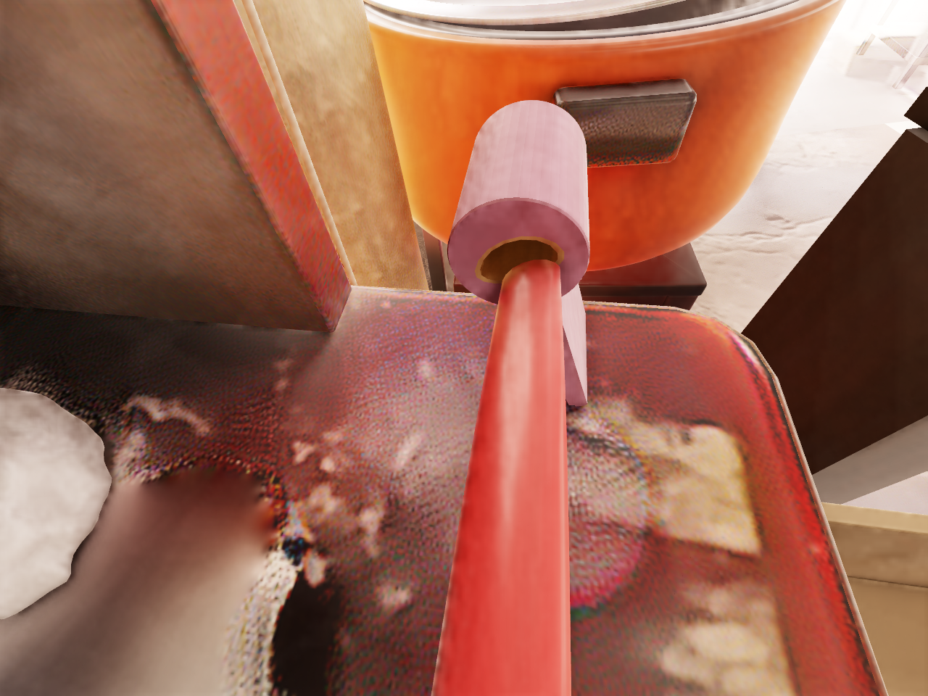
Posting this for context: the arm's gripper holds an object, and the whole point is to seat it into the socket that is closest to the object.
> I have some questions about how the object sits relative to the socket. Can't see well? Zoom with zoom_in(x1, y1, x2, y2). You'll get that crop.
zoom_in(300, 110, 660, 470)
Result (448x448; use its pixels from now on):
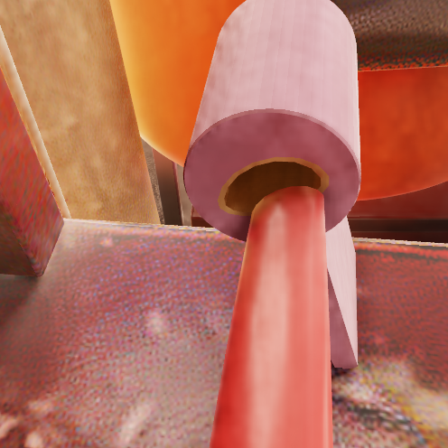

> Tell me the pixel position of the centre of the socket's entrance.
(269, 188)

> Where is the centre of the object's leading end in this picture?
(286, 201)

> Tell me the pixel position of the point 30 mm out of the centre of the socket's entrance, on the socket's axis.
(253, 317)

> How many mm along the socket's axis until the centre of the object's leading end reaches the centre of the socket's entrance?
1.9 mm

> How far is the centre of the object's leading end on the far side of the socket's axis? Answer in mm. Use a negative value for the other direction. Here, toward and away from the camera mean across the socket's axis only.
+1.2

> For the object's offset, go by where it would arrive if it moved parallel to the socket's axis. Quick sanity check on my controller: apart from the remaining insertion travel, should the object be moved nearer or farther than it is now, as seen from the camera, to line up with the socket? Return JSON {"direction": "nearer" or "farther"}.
{"direction": "nearer"}

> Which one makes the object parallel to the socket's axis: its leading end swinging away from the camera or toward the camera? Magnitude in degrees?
toward, 9 degrees

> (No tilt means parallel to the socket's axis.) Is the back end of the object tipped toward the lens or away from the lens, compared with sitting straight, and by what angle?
Toward the lens, 9°
